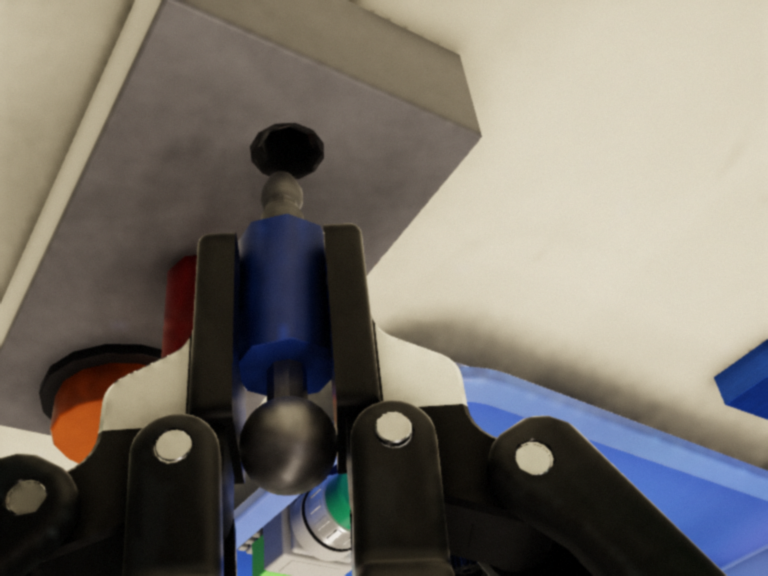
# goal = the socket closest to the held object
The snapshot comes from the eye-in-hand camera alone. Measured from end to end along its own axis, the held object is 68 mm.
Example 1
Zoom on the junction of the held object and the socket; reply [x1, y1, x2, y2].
[180, 90, 400, 310]
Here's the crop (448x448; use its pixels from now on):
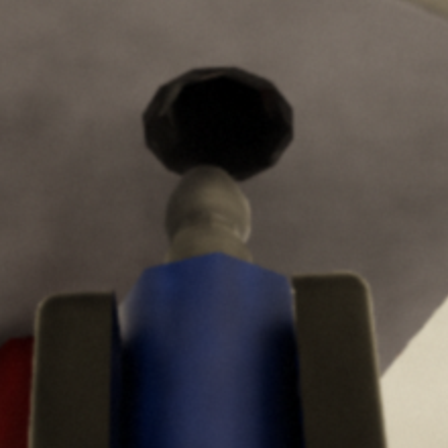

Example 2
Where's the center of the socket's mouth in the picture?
(218, 126)

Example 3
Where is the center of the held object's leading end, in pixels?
(206, 183)

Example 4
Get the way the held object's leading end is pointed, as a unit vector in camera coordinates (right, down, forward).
[-0.09, -0.75, 0.65]

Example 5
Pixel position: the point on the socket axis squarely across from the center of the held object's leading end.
(222, 201)

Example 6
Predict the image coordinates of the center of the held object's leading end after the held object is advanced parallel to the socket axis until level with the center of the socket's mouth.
(203, 108)

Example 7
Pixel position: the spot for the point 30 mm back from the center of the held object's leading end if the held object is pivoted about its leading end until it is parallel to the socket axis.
(216, 418)

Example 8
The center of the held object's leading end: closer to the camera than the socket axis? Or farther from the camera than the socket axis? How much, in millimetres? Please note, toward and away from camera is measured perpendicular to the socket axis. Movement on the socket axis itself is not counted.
Closer, 2.4 mm

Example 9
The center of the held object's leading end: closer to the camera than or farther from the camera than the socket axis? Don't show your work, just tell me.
Closer
